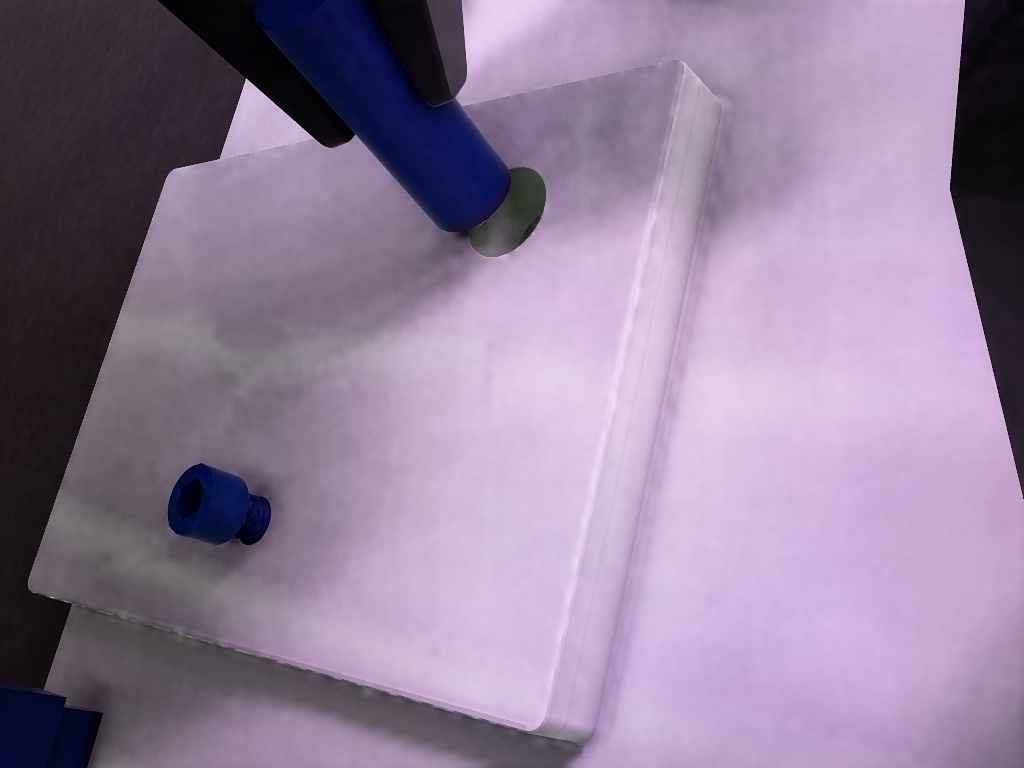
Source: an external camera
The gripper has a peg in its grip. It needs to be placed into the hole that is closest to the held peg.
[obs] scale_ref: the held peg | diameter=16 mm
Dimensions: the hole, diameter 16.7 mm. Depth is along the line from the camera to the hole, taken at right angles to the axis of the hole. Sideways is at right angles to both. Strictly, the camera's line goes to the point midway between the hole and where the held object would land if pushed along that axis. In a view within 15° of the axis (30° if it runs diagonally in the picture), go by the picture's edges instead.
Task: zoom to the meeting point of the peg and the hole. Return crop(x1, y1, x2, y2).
crop(130, 0, 560, 430)
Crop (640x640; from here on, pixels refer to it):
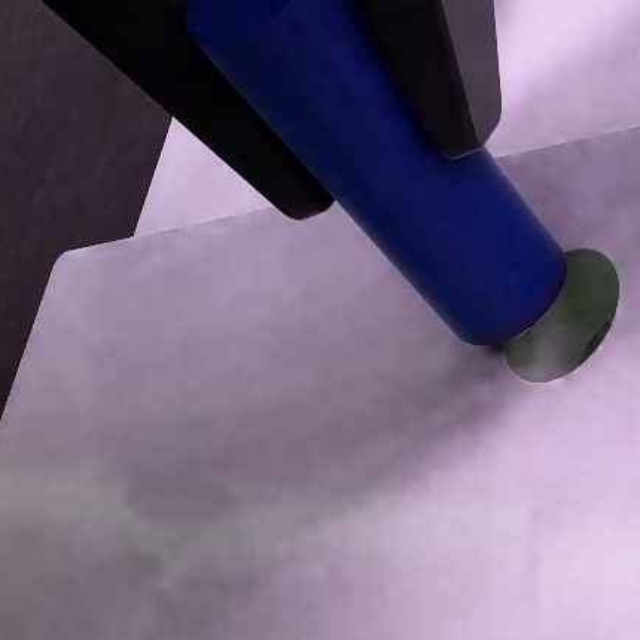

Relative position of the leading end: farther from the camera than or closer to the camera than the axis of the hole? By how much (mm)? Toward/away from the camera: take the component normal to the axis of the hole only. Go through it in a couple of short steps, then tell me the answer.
Leading end at (508, 291), hole at (559, 314)
Gap along the axis ≈ 2.6 mm
Pushed straight in, it lands at (522, 301)
Its miss has a component of 37.1 px farther from the camera
Scale that way ≈ 5.52 px/mm
Offset = 37.1 / 5.52 = 6.7 mm
Final answer: Farther, 6.7 mm

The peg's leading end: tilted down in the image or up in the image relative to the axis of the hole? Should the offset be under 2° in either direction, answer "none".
Down

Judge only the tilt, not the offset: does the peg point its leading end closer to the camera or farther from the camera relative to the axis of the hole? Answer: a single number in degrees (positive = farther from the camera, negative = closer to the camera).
1
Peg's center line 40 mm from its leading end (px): (306, 45)
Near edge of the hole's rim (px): (599, 343)
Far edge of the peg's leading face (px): (474, 265)
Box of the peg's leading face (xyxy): [450, 237, 569, 348]
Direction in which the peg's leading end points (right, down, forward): [0.47, 0.48, 0.74]
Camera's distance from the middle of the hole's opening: 18.9 cm
